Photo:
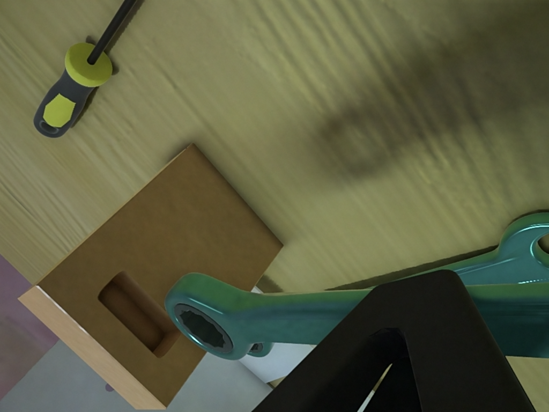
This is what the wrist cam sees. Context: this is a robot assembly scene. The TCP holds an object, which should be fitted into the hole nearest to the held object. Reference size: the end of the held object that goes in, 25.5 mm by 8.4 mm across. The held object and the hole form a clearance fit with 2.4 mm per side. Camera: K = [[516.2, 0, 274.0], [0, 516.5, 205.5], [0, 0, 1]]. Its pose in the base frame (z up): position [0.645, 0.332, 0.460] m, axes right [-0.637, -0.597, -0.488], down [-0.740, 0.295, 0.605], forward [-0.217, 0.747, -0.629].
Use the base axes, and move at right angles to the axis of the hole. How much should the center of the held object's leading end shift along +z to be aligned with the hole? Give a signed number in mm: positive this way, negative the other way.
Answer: -5.0
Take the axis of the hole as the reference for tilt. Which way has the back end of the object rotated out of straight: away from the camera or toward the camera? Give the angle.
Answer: Away from the camera, 2°
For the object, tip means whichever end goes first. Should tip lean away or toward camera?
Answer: away
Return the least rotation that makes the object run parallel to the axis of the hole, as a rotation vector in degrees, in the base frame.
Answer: [3, 0, 8]
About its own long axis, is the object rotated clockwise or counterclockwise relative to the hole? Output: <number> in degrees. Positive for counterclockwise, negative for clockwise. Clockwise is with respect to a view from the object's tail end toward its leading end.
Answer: 1
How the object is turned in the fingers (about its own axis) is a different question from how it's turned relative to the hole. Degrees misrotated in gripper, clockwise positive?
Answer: -2°
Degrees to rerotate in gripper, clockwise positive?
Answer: +2°
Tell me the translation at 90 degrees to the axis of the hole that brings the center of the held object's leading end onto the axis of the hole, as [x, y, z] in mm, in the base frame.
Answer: [2.4, 0.0, -5.0]
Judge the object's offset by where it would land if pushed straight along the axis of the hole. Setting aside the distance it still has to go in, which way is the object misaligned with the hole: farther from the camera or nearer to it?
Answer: Nearer
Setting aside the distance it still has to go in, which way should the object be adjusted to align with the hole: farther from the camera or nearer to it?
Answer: Farther
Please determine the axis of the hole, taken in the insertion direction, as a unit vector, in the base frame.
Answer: [0.00, 1.00, 0.00]
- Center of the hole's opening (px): [141, 314]
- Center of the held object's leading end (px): [185, 316]
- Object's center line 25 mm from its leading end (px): [240, 317]
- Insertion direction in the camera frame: [-0.60, 0.29, 0.75]
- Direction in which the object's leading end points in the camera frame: [-0.65, 0.15, 0.74]
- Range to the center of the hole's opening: 17.9 cm
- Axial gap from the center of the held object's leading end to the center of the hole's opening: 33.9 mm
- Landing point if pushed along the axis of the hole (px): [136, 330]
